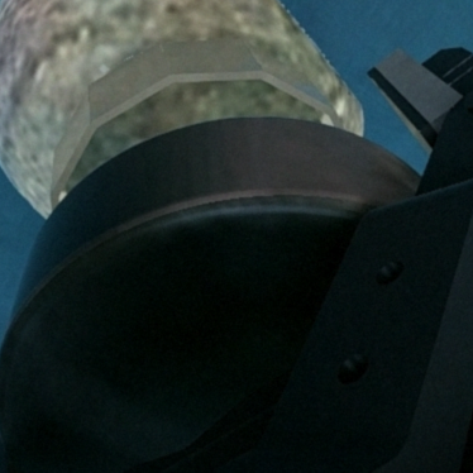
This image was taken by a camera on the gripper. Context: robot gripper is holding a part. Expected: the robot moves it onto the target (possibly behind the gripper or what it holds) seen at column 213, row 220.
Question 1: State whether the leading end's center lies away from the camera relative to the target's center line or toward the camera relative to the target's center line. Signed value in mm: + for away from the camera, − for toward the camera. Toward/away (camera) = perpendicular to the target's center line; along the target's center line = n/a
+0.3
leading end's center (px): (244, 309)
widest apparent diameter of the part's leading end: 437 px
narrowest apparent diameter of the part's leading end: 331 px
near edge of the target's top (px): (168, 77)
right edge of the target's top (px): (364, 172)
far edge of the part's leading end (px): (285, 440)
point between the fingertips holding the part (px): (249, 217)
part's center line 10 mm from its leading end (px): (251, 358)
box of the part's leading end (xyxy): [23, 112, 457, 446]
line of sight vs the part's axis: 43°
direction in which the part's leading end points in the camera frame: [-0.06, -0.51, 0.85]

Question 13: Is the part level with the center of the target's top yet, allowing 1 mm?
no
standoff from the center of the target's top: 24.3 mm
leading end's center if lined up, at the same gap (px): (241, 308)
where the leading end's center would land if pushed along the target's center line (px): (216, 221)
